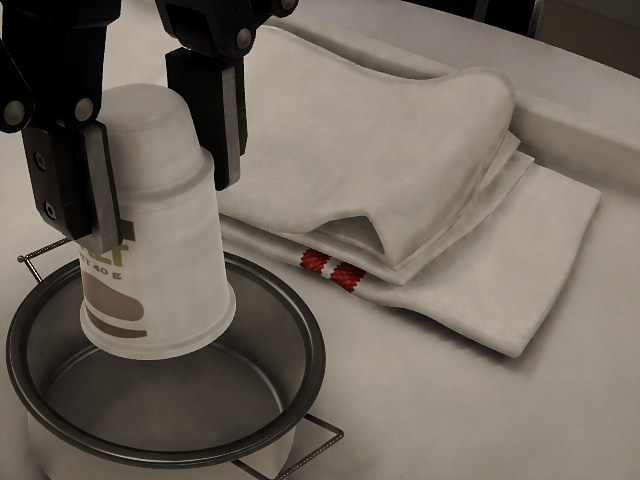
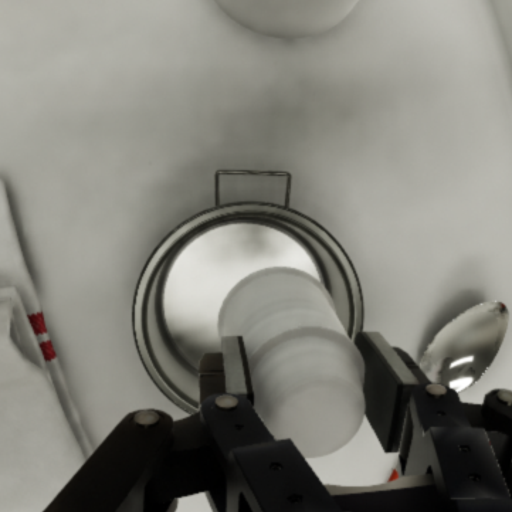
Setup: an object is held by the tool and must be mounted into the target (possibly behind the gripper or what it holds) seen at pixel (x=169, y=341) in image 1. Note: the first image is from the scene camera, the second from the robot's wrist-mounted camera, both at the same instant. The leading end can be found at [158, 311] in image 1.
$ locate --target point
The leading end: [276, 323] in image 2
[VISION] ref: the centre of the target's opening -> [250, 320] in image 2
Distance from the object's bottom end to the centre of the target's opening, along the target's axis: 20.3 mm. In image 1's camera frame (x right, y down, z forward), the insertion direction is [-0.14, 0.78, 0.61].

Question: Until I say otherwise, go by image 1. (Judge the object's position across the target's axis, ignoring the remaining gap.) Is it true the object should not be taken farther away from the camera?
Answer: No
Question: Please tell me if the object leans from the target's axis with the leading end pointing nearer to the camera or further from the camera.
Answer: Nearer
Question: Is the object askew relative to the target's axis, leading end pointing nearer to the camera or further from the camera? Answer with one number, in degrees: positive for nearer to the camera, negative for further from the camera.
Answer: 5
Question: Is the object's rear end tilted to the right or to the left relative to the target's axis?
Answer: Left
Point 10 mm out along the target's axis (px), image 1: [170, 318]
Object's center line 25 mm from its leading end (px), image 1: [150, 241]
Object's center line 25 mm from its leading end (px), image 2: [288, 351]
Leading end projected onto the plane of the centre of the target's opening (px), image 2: [271, 312]
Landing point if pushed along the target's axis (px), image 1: [155, 359]
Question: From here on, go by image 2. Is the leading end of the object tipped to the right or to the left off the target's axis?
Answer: Left
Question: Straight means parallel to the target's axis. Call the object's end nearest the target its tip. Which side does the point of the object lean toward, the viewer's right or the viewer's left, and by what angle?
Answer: The viewer's left, 3°
